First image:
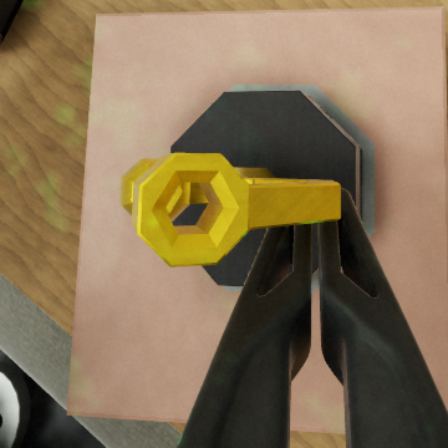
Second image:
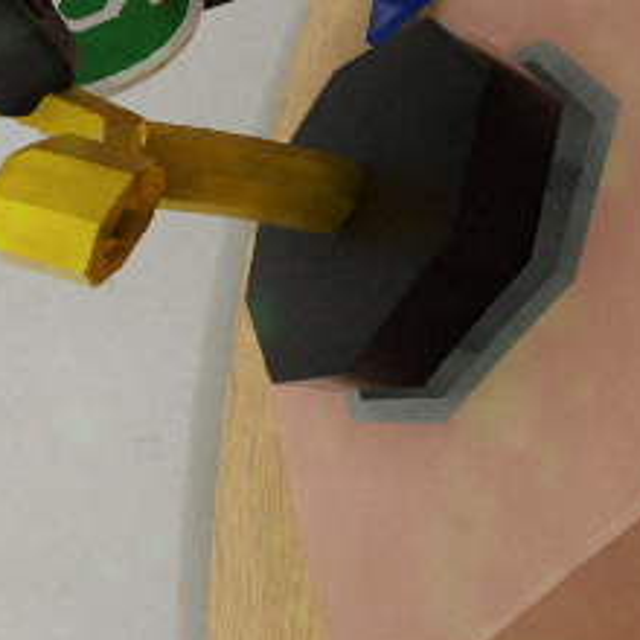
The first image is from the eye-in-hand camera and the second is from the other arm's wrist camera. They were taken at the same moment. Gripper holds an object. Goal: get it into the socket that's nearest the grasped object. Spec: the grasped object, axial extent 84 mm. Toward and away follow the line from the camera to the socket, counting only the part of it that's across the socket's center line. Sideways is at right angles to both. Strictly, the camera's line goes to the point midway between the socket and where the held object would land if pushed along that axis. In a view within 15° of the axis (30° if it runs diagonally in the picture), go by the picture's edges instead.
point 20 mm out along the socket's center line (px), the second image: [282, 182]
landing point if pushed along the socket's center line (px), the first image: [272, 185]
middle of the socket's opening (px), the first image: [271, 185]
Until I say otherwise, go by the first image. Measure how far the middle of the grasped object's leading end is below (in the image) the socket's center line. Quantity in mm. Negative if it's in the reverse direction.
0
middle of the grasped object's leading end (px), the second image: [413, 217]
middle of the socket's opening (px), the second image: [439, 227]
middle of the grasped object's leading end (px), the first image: [270, 185]
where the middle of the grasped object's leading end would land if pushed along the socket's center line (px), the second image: [438, 226]
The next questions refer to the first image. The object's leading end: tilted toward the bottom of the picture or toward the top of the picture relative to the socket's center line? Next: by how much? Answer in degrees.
0°
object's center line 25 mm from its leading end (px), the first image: [238, 189]
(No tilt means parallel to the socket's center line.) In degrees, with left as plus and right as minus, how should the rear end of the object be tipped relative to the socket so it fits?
-4°
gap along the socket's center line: 3 mm
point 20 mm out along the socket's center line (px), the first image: [254, 187]
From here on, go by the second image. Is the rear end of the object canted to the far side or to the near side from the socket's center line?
near side
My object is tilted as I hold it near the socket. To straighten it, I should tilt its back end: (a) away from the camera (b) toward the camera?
a
